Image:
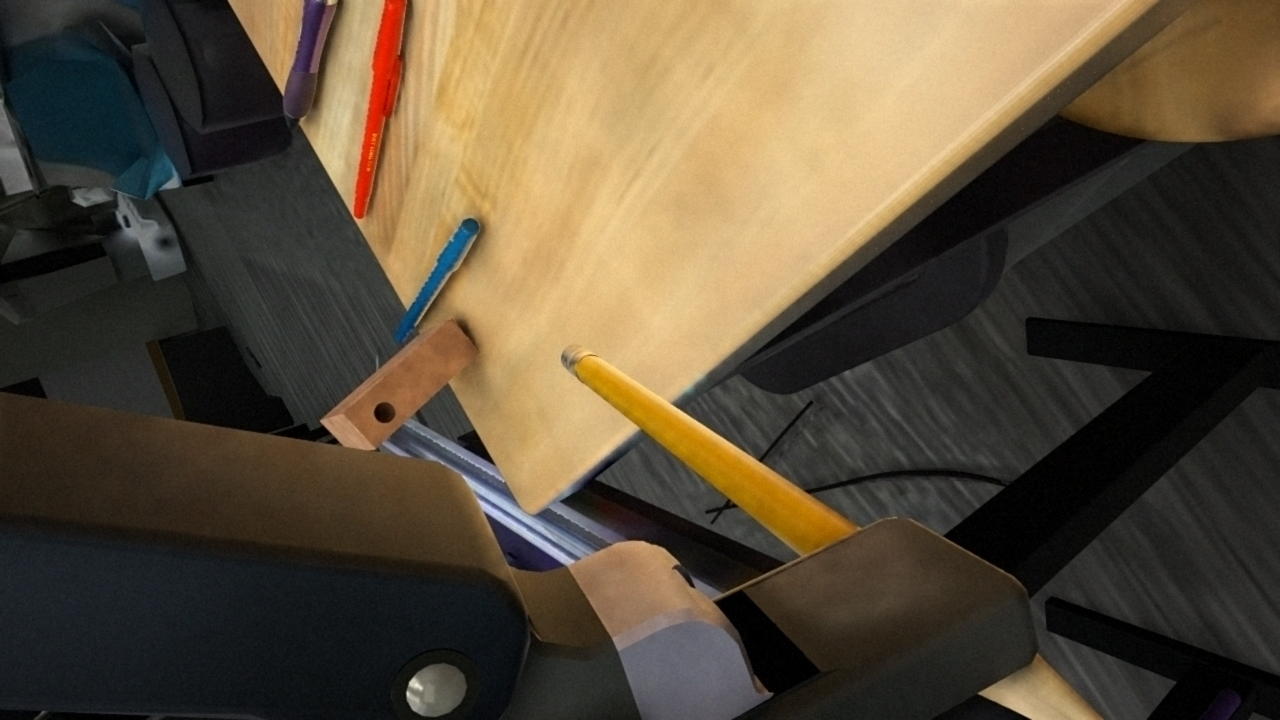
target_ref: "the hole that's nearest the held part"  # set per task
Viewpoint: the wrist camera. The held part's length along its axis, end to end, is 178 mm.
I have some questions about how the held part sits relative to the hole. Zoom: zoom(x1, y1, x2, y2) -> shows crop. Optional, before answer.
zoom(330, 260, 720, 650)
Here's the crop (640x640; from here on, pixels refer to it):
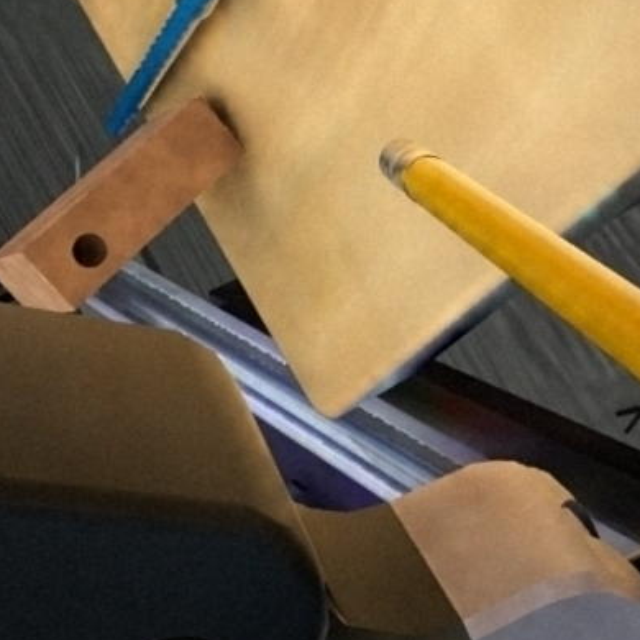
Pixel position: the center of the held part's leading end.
x=402, y=161
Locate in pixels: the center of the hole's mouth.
x=90, y=250
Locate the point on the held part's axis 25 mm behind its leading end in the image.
x=445, y=192
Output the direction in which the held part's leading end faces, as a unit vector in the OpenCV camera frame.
[-0.33, -0.19, 0.93]
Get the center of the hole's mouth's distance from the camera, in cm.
40.2 cm
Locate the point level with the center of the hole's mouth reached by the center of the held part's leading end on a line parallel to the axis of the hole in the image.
x=99, y=244
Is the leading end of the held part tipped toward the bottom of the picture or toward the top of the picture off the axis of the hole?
Up
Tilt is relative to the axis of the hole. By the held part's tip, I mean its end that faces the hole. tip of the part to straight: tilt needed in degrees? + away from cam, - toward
-16.2°
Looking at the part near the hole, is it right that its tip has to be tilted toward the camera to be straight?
Yes
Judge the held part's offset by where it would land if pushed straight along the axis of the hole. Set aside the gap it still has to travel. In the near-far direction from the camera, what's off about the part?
It's too far from the camera.
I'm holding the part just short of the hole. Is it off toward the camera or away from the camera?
It's off away from the camera.
